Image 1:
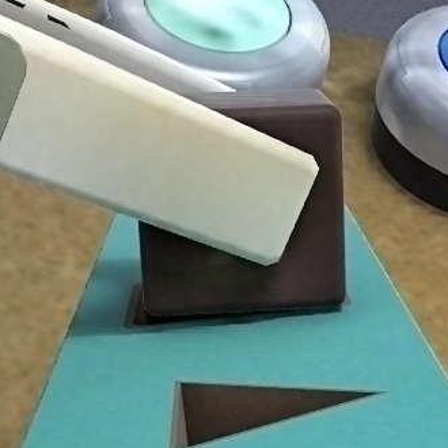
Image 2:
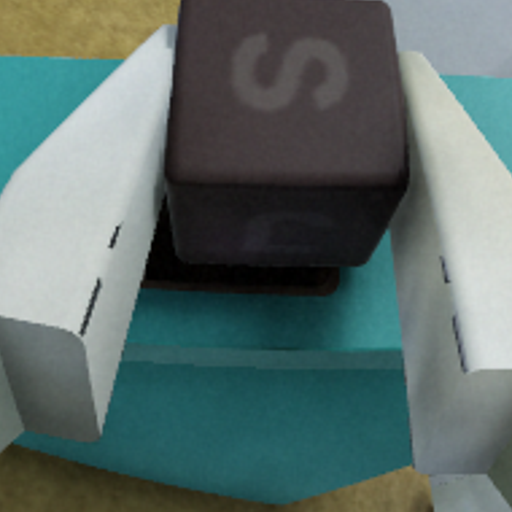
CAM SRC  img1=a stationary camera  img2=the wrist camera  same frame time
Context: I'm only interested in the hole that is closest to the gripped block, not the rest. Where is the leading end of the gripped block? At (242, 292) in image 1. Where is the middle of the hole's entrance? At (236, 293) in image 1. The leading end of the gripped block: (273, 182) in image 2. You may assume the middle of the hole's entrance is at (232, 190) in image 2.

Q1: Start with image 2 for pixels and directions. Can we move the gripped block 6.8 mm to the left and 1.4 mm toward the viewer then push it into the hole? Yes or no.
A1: No. Tilt the gripped block's tail end 3.4 deg toward the viewer, pivoting on its leading end. Then make that move, and slide it straight in.
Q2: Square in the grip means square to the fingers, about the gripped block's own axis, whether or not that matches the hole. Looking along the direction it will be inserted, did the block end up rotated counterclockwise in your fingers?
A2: Yes
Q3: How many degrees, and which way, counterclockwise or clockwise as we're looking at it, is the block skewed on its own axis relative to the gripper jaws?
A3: 5.0 degrees counterclockwise
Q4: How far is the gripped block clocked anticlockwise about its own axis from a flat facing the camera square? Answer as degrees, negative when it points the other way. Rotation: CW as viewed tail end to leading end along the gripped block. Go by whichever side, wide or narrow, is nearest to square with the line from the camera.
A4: 8.1
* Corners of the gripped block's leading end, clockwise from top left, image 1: (149, 276), (328, 268), (347, 309), (144, 319)
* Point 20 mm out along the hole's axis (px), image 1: (223, 177)
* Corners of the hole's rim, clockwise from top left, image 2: (147, 102), (327, 110), (330, 287), (127, 278)
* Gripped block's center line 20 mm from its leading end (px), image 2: (282, 122)
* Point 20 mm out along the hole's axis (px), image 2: (233, 139)
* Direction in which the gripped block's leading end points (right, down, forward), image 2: [-0.05, 0.56, 0.83]
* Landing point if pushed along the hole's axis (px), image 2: (272, 186)
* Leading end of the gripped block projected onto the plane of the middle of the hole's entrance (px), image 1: (243, 301)
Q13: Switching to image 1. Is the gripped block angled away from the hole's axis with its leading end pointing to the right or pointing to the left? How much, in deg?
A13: 3.4 deg left
